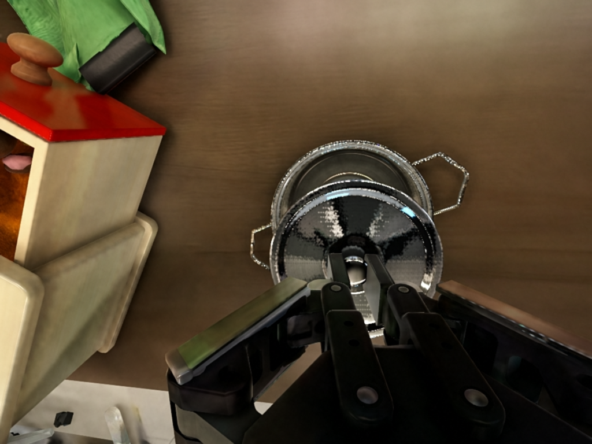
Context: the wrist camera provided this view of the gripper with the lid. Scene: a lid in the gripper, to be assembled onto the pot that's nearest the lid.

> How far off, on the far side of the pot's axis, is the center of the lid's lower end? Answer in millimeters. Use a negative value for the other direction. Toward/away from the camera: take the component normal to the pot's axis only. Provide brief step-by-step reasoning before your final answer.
Leading end at (352, 263), pot at (348, 222)
Gap along the axis ≈ 19.1 mm
Pushed straight on, it lands at (352, 250)
Its miss has a component of 27.9 px away from the camera
Scale that way ≈ 1.48 px/mm
Offset = 27.9 / 1.48 = 18.9 mm
Final answer: 18.9
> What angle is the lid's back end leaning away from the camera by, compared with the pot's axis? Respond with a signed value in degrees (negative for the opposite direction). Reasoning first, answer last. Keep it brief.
If it were straight, the lid would be seen about 25° from end-on
It's seen about 23° from end-on
Its back end leans 25 - 23 = 2° towards the camera, so its leading end points away from the camera
Final answer: -2
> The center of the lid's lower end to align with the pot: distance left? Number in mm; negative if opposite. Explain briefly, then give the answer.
Leading end at (352, 263), pot at (348, 222)
Gap along the axis ≈ 19.1 mm
Pushed straight on, it lands at (352, 250)
Its miss has a component of 3.1 px right
Scale that way ≈ 1.61 px/mm
Offset = 3.1 / 1.61 = 1.9 mm
Final answer: 1.9
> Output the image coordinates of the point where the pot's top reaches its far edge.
(350, 293)
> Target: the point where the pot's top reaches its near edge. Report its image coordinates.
(346, 139)
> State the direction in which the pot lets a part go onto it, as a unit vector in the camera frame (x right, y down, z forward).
[0.16, -0.30, 0.94]
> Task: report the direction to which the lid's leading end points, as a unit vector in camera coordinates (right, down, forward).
[0.14, -0.26, 0.95]
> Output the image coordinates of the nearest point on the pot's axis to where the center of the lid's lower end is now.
(348, 233)
